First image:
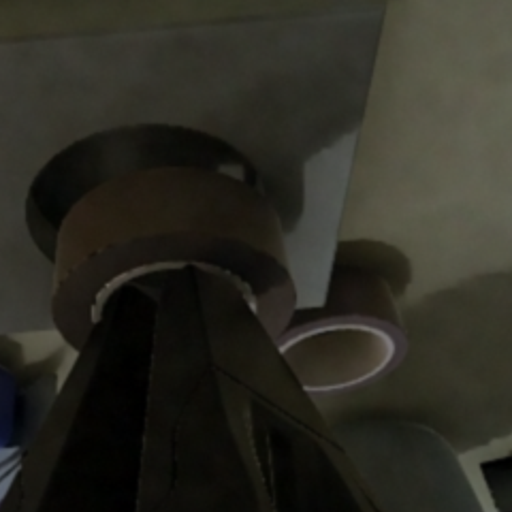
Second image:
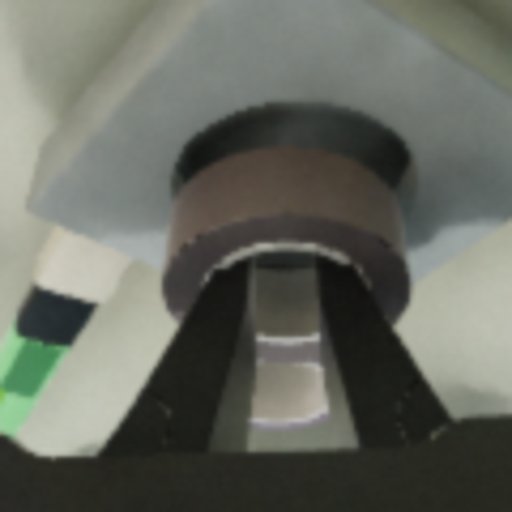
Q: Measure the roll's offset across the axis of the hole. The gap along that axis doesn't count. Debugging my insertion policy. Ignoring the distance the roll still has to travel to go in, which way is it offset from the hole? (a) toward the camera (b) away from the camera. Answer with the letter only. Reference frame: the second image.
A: b

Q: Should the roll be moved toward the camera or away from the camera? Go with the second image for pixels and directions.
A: toward the camera

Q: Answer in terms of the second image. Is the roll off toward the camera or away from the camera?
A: away from the camera

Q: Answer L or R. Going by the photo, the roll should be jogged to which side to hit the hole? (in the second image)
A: R

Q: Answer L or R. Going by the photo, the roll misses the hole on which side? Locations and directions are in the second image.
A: L

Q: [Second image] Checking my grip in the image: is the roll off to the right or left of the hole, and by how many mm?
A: Left, 2 mm
